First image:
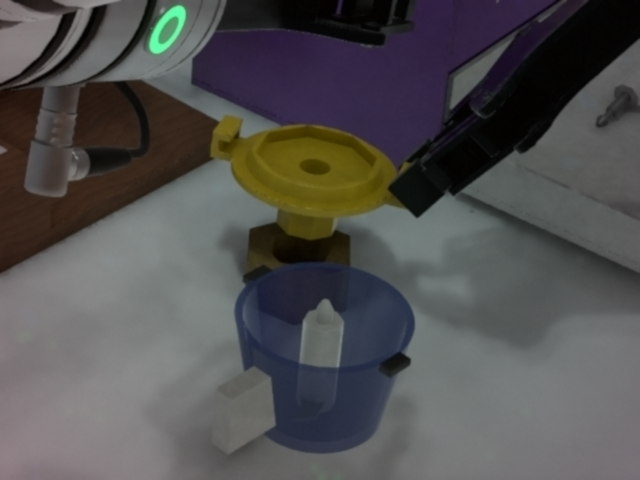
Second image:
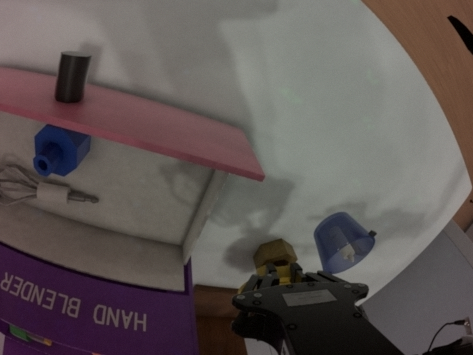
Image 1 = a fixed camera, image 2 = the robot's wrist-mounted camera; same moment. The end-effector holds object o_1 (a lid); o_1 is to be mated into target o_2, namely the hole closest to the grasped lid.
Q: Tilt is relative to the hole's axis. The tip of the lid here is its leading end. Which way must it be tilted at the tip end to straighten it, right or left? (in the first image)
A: right
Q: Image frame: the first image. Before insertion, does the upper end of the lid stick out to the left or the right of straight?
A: right
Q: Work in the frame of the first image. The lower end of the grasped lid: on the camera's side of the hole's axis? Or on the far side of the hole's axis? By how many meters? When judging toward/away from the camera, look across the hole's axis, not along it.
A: 0.014 m to the far side
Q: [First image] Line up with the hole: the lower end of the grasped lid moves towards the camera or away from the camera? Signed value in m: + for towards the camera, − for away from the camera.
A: 0.014
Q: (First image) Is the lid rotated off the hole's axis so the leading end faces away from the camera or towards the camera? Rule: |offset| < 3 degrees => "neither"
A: Towards
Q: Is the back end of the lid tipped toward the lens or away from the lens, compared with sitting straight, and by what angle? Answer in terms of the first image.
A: Away from the lens, 4°
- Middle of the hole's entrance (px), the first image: (299, 248)
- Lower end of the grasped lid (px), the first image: (306, 224)
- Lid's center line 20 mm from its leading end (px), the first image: (312, 182)
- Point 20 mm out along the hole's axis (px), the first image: (303, 208)
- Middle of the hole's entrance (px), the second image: (277, 266)
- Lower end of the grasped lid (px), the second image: (266, 270)
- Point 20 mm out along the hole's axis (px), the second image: (283, 280)
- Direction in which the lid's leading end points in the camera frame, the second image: [-0.10, -0.54, 0.84]
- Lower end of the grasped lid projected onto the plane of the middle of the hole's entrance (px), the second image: (265, 268)
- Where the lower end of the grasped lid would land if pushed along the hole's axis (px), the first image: (305, 229)
